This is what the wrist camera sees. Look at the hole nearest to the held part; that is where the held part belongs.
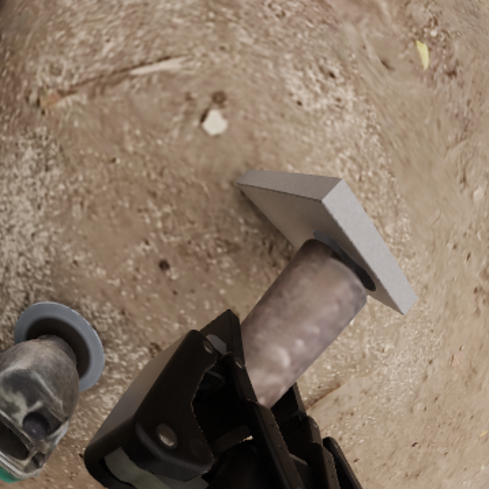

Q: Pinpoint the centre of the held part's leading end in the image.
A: (336, 273)
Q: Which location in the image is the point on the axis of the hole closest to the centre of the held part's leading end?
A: (334, 273)
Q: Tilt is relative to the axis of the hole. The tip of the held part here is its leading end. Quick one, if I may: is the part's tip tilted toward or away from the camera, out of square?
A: Away
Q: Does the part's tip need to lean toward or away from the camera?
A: It needs to lean toward the camera.
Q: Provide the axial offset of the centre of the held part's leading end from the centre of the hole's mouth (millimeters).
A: 9.4
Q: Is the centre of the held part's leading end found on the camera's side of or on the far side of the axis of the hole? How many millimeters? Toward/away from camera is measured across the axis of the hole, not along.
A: Can't tell exactly from this view: somewhere between 17.0 mm to the camera's side and 1.0 mm to the camera's side. I'd look again from closer, or from another side.
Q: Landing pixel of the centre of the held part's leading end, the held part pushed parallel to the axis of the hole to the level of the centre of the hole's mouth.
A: (346, 261)
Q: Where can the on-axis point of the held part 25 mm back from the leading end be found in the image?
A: (309, 304)
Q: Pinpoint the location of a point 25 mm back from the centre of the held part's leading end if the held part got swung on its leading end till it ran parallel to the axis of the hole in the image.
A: (308, 305)
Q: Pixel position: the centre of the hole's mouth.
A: (344, 261)
